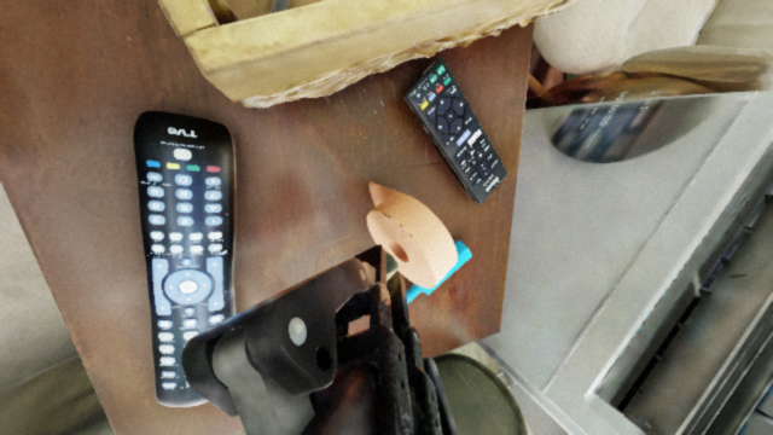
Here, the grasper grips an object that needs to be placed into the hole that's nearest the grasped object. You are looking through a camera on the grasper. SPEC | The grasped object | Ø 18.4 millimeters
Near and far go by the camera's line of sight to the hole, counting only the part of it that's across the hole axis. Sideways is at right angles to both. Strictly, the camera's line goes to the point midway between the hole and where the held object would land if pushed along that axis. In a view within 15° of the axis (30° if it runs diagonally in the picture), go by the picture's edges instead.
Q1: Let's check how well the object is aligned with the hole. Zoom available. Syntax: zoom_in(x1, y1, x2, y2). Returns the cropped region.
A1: zoom_in(340, 180, 470, 310)
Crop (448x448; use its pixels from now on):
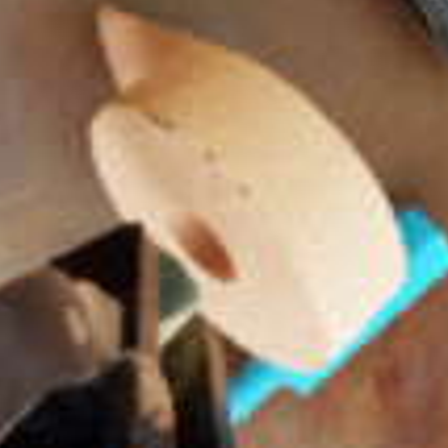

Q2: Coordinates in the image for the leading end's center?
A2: (164, 269)

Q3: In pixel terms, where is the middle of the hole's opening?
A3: (199, 243)

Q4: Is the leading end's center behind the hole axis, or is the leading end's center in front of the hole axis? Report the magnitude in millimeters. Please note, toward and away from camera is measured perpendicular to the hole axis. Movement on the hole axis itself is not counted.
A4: Unclear from this view: probably between 11.0 mm in front and 0.0 mm. I'd look again from closer, or from another side.

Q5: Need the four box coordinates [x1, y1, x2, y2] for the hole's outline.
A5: [163, 203, 236, 283]

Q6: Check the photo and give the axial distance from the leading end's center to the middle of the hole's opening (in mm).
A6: 9.7

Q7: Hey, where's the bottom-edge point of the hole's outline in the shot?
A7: (233, 282)

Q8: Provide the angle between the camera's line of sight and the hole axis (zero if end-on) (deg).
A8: 70.6

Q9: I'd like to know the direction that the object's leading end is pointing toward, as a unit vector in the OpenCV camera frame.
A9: [0.64, -0.62, 0.45]

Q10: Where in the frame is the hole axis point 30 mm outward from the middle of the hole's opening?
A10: (82, 344)

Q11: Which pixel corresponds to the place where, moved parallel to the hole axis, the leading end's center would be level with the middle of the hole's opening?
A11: (200, 238)
